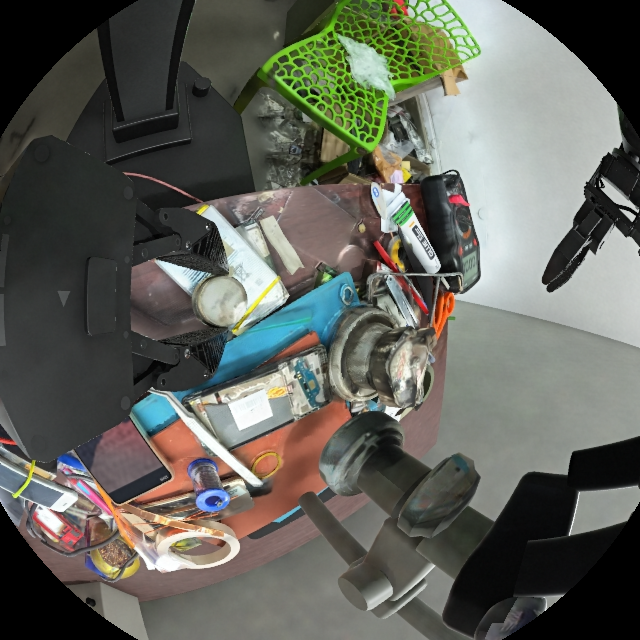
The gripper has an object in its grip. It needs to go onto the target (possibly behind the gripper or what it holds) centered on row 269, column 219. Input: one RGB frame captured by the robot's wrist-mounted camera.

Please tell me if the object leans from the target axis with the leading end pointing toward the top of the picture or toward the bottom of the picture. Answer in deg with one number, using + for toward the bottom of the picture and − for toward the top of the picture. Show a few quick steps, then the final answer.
Leading end at (216, 301)
20 mm back along its center line: (224, 301)
If it were straight, that would be at (221, 305)
The difference has a component of 3.7 px toward the top of the picture
At about 1.34 px/mm, that's 3.7 / 1.34 = 2.8 mm
Its tail end leans asin(2.8 / 20) = 8° that way, so its leading end points toward the bottom of the picture
Answer: 8
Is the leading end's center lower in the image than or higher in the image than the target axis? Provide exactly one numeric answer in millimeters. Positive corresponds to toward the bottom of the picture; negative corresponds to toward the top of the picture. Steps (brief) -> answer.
Leading end at (216, 301), target at (219, 269)
Gap along the axis ≈ 12.2 mm
Pushed straight on, it lands at (214, 299)
Its miss has a component of 29.1 px toward the bottom of the picture
Scale that way ≈ 1.17 px/mm
Offset = 29.1 / 1.17 = 24.9 mm
Answer: 24.9
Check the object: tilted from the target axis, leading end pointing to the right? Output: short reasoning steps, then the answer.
Leading end at (216, 301)
20 mm back along its center line: (224, 301)
If it were straight, that would be at (221, 305)
The difference has a component of 3.6 px to the right
At about 1.31 px/mm, that's 3.6 / 1.31 = 2.7 mm
Its tail end leans asin(2.7 / 20) = 8° that way, so its leading end points to the left
Answer: No
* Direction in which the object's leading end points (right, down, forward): [-0.64, -0.06, 0.77]
